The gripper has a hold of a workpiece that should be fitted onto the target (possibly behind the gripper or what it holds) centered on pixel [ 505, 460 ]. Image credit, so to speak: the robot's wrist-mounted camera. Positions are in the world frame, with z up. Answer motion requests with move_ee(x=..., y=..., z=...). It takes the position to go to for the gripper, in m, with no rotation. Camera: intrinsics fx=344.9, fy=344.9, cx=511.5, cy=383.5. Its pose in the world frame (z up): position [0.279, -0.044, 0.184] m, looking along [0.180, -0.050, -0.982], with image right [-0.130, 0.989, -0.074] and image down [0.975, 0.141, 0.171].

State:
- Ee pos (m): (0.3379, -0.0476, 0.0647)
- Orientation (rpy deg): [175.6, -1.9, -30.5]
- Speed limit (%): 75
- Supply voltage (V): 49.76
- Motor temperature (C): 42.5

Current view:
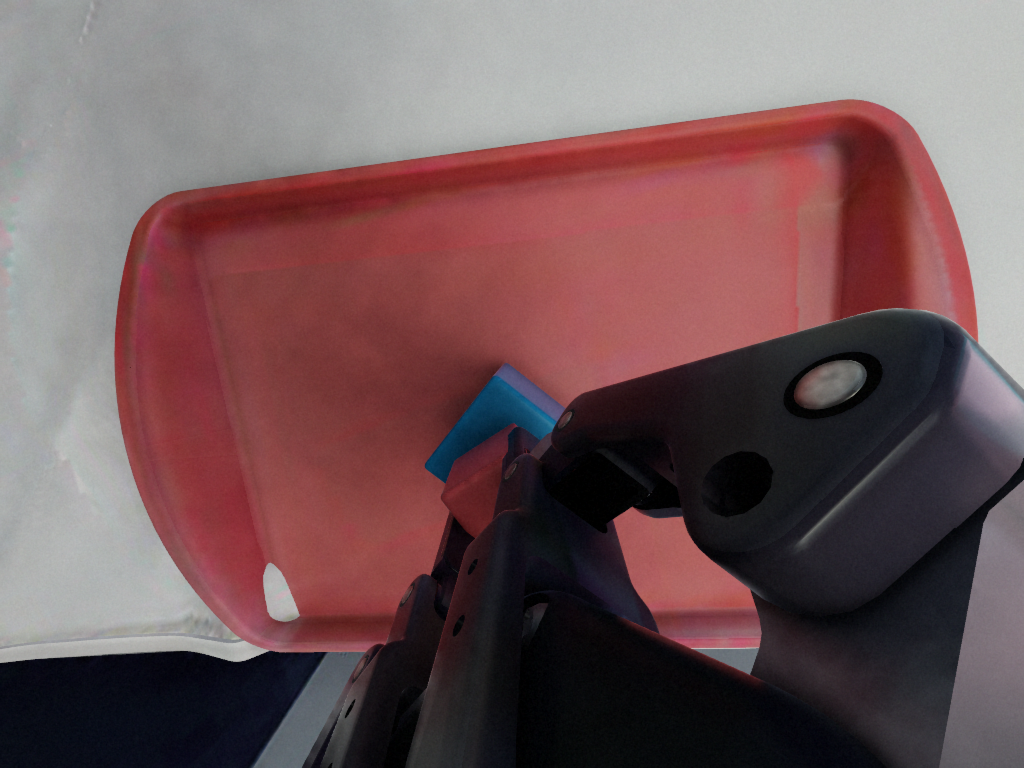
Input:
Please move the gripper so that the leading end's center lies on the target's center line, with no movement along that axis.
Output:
move_ee(x=0.3351, y=-0.0475, z=0.0647)

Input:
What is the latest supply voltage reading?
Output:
49.76 V
